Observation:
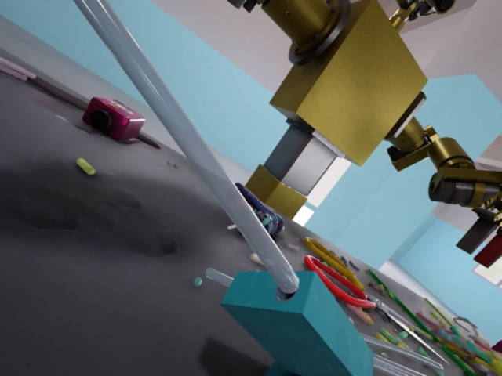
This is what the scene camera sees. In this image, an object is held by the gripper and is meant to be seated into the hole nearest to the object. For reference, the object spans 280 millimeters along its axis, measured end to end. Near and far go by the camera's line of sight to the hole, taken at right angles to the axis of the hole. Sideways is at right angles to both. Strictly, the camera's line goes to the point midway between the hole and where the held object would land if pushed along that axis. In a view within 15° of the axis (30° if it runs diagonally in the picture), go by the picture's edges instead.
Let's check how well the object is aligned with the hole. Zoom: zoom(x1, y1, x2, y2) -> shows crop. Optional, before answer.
zoom(240, 220, 340, 320)
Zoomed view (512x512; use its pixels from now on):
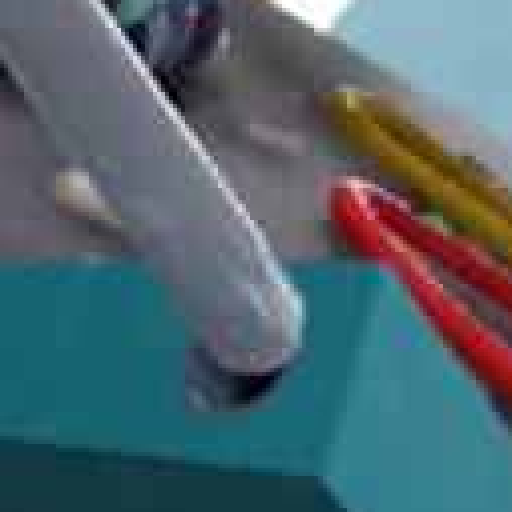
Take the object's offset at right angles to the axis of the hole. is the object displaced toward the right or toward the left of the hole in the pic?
toward the right
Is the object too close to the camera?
Yes.
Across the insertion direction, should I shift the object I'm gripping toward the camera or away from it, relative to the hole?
I should shift it away from the camera.
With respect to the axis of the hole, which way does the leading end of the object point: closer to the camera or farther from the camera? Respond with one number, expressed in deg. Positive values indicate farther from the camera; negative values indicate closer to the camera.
-6.5
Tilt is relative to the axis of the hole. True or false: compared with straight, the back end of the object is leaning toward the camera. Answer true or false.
false
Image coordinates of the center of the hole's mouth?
(238, 354)
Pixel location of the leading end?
(275, 351)
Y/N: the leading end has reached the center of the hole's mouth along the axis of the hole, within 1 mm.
yes
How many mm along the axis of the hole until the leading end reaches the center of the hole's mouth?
0.7 mm
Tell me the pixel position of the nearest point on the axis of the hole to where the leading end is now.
(233, 348)
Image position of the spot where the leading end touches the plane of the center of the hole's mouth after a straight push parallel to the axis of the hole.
(280, 357)
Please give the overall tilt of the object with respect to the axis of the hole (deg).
7.2°
